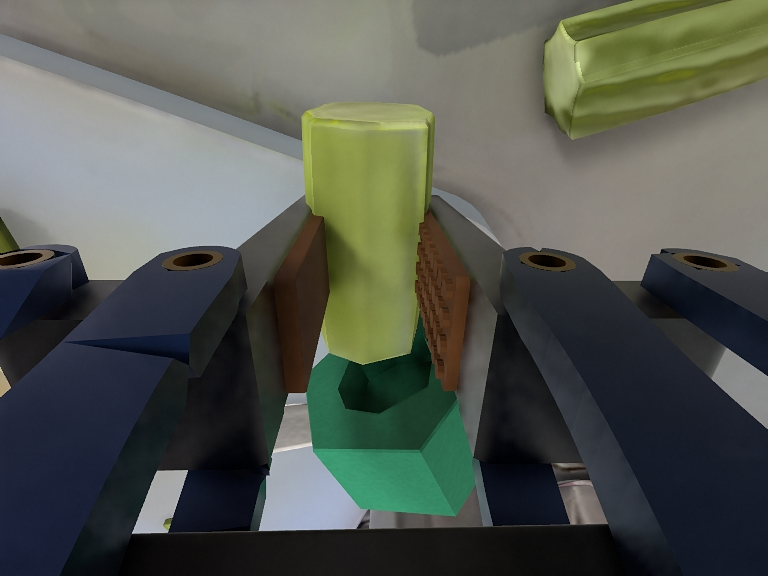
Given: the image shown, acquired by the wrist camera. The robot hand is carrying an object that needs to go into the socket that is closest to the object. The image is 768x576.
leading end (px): (370, 332)
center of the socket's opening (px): (385, 369)
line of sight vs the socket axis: 48°
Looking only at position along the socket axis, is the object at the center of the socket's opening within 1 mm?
no
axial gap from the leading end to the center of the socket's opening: 14.0 mm
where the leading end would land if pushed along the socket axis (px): (386, 362)
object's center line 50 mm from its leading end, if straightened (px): (293, 184)
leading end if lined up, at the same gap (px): (369, 339)
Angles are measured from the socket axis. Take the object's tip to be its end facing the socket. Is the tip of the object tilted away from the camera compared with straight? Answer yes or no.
yes
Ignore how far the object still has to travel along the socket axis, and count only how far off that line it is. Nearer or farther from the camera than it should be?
farther
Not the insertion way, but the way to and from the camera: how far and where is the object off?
2.8 mm too far from the camera
